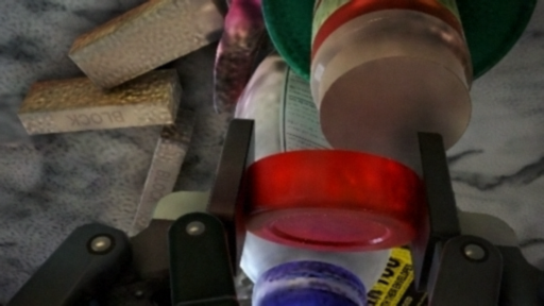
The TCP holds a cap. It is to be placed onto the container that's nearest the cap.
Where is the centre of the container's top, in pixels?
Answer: (393, 117)

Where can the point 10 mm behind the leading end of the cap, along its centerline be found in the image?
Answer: (329, 219)

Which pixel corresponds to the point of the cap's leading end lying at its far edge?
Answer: (338, 206)

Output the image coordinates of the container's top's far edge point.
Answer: (393, 169)

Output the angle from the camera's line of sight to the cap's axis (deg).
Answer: 71°

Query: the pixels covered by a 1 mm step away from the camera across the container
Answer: 2.8

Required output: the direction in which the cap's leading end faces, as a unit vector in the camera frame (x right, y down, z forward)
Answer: [0.08, -0.93, 0.36]

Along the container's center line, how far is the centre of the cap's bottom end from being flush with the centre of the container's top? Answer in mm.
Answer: 17.9 mm

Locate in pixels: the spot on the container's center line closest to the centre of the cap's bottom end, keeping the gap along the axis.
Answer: (398, 165)

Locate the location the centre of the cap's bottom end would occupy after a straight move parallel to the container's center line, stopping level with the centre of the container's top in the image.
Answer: (332, 132)

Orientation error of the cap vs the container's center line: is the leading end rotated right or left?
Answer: right

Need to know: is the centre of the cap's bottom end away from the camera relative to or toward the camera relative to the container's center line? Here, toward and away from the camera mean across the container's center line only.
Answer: away

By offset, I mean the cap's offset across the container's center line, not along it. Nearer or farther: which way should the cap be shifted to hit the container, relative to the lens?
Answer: Nearer

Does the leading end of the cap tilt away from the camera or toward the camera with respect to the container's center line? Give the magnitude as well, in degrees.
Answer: toward, 23°

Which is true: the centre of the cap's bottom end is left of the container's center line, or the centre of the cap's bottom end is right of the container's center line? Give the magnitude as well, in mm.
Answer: left, 16.5 mm

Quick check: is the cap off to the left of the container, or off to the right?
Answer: It's off to the left.
